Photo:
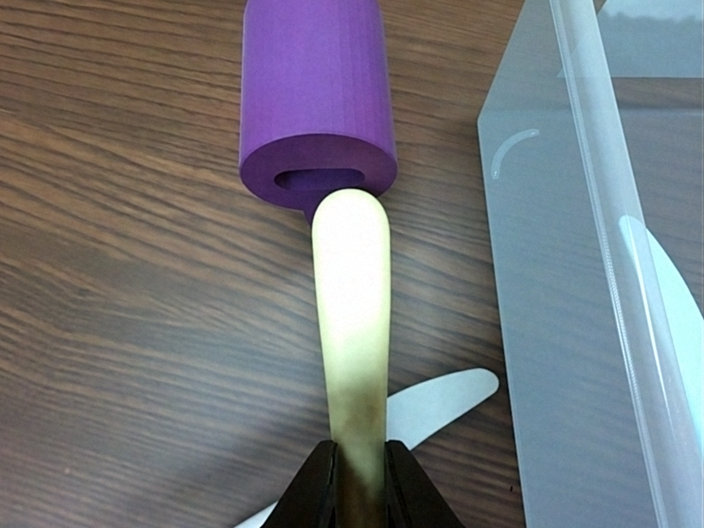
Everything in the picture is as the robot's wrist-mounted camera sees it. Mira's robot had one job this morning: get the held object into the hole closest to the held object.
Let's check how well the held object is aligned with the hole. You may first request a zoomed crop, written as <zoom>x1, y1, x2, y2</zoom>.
<zoom>150, 140, 500, 490</zoom>
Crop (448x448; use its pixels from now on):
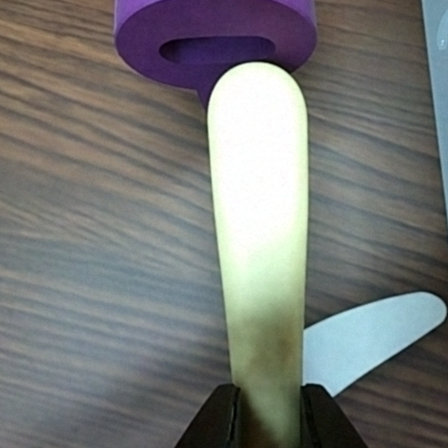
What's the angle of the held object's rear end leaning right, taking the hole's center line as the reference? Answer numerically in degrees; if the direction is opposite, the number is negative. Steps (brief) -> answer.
Leading end at [254, 64]
50 mm back along its center line: [265, 283]
If it were straight, that would be at [267, 283]
The difference has a component of 2.2 px left
At about 4.85 px/mm, that's 2.2 / 4.85 = 0.5 mm
Its rear end leans asin(0.5 / 50) = 1° that way, so its leading end points right
Final answer: -1
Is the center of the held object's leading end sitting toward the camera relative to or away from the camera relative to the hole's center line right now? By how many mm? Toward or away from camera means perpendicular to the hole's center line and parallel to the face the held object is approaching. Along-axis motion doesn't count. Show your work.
Leading end at [254, 64], hole at [217, 50]
Gap along the axis ≈ 2.5 mm
Pushed straight in, it lands at [254, 55]
Its miss has a component of 6.0 px away from the camera
Scale that way ≈ 2.09 px/mm
Offset = 6.0 / 2.09 = 2.9 mm
Final answer: Away, 2.9 mm
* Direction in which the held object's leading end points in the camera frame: [-0.05, -0.96, 0.29]
